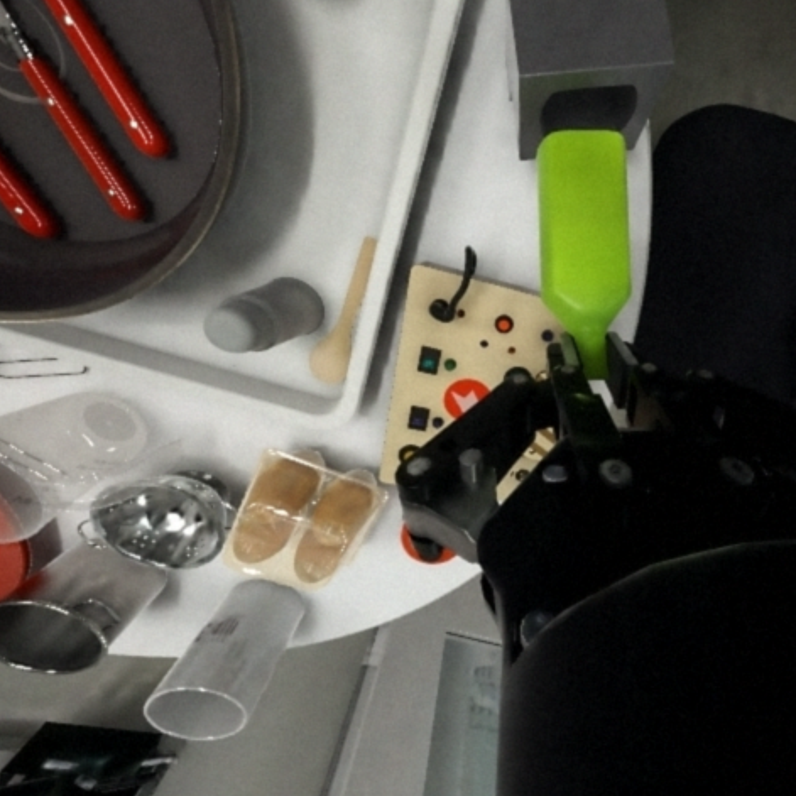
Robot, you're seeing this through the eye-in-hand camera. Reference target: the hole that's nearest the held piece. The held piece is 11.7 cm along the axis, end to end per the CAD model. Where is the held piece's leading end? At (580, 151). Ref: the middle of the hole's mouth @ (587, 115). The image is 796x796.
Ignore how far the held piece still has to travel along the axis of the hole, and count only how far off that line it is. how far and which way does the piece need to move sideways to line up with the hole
6.0 mm right
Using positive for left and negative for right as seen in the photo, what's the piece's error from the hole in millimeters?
+6.0 mm
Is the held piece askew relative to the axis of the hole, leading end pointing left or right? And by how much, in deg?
Right, 5.5°
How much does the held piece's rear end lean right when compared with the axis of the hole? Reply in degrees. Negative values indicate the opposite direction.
-5.5
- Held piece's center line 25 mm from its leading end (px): (581, 197)
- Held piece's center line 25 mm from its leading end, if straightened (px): (586, 197)
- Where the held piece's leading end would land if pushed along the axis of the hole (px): (576, 121)
